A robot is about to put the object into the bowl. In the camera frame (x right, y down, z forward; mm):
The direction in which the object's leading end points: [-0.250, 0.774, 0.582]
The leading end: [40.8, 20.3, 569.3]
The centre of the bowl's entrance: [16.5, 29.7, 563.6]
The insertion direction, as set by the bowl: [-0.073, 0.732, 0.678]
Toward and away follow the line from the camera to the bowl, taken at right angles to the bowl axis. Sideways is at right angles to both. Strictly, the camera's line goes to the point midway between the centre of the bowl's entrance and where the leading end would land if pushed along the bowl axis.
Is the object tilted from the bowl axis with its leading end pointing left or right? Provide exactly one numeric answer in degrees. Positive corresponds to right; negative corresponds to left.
-9

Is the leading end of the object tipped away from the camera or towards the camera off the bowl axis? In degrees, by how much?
towards, 7 degrees

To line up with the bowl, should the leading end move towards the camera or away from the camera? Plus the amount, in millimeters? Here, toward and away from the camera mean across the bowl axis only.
towards, 13.9 mm

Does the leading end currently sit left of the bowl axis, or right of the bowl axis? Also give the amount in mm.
right, 22.2 mm
